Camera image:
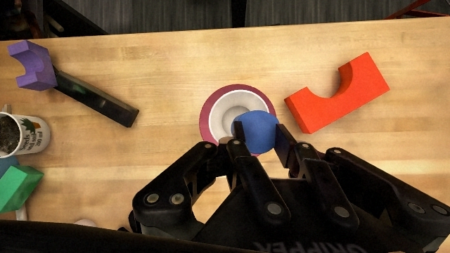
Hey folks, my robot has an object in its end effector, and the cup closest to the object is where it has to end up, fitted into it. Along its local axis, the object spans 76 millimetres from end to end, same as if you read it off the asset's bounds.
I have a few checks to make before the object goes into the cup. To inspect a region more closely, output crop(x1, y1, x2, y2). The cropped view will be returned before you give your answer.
crop(160, 60, 290, 190)
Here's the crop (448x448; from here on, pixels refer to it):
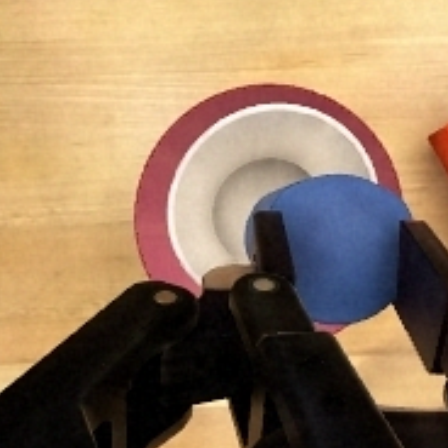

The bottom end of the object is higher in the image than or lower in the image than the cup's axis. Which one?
lower

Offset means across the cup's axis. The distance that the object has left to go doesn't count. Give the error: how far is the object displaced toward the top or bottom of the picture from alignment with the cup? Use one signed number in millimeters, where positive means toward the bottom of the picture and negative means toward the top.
+11.3 mm

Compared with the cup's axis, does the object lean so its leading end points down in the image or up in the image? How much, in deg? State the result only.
up, 2°

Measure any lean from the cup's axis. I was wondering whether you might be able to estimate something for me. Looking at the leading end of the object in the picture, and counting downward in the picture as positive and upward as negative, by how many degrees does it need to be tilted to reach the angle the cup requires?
+2°

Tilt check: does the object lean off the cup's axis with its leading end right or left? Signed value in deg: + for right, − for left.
-5

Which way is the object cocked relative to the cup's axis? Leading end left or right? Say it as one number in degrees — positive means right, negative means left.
-5
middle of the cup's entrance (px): [272, 207]
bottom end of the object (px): [298, 237]
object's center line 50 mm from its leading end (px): [325, 244]
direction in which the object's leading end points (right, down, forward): [-0.04, -0.03, 1.00]

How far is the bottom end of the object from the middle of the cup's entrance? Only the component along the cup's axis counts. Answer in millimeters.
Hard to tell when looking along the axis: about 0 to 11 mm. A look from the side would settle it.
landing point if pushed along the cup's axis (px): [297, 237]
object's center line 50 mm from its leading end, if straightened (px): [309, 239]
